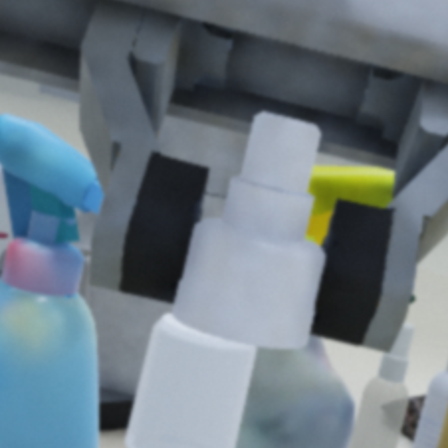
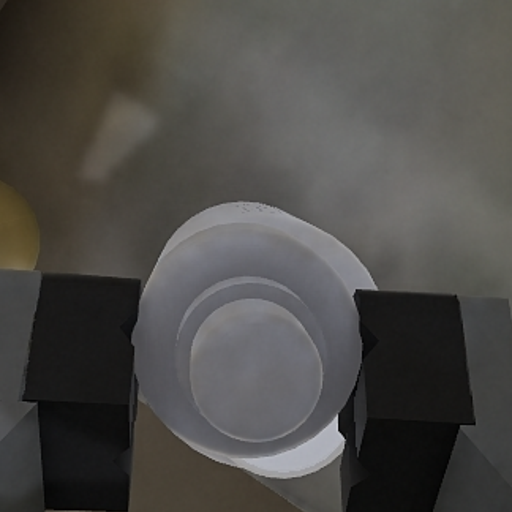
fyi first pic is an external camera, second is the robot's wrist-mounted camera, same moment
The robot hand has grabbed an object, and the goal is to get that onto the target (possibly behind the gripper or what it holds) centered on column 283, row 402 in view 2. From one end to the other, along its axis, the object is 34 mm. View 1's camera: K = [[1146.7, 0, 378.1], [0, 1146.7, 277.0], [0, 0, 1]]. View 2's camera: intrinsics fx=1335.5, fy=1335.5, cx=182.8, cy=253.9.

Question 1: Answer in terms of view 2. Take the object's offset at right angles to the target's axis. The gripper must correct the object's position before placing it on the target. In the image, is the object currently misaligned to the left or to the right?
To the left
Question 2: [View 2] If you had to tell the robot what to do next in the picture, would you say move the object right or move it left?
I'd say move it right.
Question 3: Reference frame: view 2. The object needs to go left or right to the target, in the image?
Right
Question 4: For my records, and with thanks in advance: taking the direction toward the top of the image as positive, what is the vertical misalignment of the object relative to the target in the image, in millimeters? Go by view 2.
+8.5 mm
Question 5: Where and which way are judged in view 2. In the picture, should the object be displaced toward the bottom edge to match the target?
Yes
